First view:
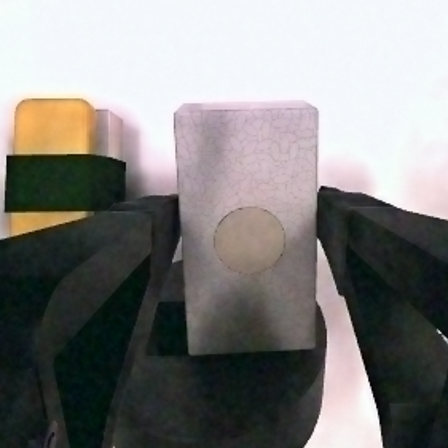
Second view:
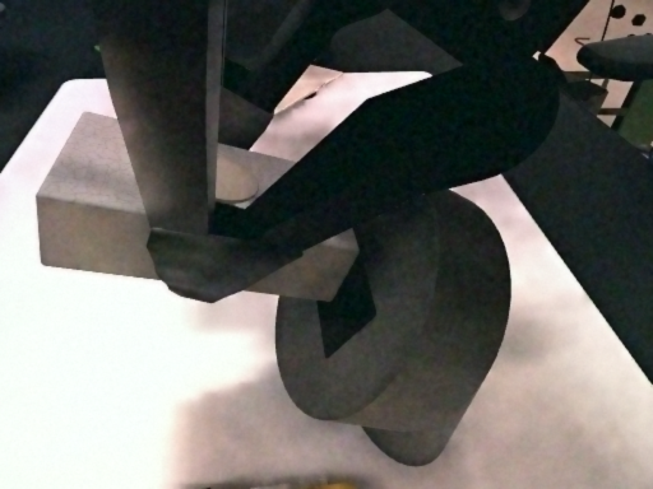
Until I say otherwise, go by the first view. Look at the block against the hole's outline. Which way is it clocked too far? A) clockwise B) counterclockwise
B

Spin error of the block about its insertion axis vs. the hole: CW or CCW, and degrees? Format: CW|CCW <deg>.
CCW 2

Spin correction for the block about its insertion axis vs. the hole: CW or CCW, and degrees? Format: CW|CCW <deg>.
CW 2

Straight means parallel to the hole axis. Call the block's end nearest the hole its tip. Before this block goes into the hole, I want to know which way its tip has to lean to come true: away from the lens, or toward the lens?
Away from the lens

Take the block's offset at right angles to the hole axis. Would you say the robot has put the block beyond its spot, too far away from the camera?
No

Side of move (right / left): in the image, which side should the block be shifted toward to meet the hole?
Left
